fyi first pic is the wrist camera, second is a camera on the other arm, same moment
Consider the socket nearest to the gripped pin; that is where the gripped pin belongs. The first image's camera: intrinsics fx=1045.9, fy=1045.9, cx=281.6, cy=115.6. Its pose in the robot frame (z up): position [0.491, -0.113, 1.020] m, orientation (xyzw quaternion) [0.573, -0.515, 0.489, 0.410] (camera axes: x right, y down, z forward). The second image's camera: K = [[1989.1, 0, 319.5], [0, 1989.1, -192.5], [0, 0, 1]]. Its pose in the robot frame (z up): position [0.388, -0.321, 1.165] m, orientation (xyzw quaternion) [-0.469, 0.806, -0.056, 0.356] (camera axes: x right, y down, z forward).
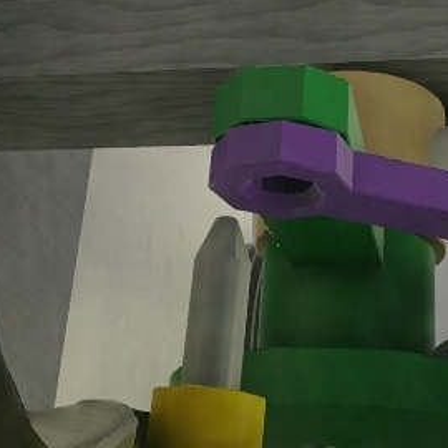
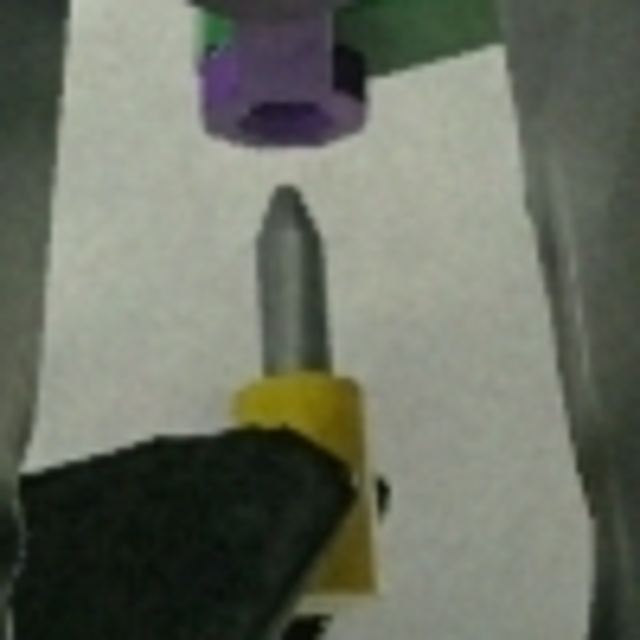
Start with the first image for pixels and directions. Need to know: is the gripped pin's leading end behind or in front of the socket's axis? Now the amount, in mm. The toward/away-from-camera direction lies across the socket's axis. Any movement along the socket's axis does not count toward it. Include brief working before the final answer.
The first image: leading end at [227, 218], socket at [282, 192]
The second image: leading end at [286, 187], socket at [284, 119]
Let g be the gap along the axis, d the offset away from the first image's camera, and s the offset to the right in the first image
s ≈ -6.8 mm
In the first image it looks 3.7 mm out along the axis: 0.93 g + 0.37 d + 0.01 s = 3.7
In the second image it looks -0.1 mm across the axis (right is positive): 0.95 d - 0.31 s = -0.1
Solving: g = 5.0 mm, d = -2.3 mm
Final answer: 2.3 mm in front
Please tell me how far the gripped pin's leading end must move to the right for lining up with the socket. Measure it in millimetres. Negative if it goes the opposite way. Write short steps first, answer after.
Leading end at [227, 218], socket at [282, 192]
Gap along the axis ≈ 5.0 mm
Pushed straight in, it lands at [230, 181]
Its miss has a component of 52.4 px to the left
Scale that way ≈ 7.74 px/mm
Offset = 52.4 / 7.74 = 6.8 mm
Final answer: 6.8
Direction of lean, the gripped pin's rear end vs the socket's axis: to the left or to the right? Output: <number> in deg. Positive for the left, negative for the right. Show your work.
Leading end at [227, 218]
20 mm back along its center line: [210, 378]
If it were straight, that would be at [212, 377]
The difference has a component of 2.3 px to the left
At about 8.49 px/mm, that's 2.3 / 8.49 = 0.3 mm
Its rear end leans asin(0.3 / 20) = 1° that way, so its leading end points to the right
Final answer: 1
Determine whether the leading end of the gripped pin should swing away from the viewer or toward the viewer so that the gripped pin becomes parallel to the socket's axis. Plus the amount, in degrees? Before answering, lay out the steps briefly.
If it were straight, the gripped pin would be seen about 70° from end-on
It's seen about 71° from end-on
Its rear end leans 71 - 70 = 1° away from the viewer, so its leading end points toward the viewer
Final answer: 1° away
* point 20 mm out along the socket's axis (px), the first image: [272, 344]
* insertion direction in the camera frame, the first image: [0.06, -0.90, 0.44]
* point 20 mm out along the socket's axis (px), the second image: [291, 302]
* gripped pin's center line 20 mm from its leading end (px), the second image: [297, 370]
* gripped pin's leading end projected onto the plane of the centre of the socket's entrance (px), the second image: [284, 144]
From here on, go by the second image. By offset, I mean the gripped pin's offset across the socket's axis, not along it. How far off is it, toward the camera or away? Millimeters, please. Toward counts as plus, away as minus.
-7.2 mm
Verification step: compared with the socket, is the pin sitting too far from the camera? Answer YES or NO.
YES
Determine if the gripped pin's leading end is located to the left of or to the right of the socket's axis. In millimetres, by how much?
0.1 mm left
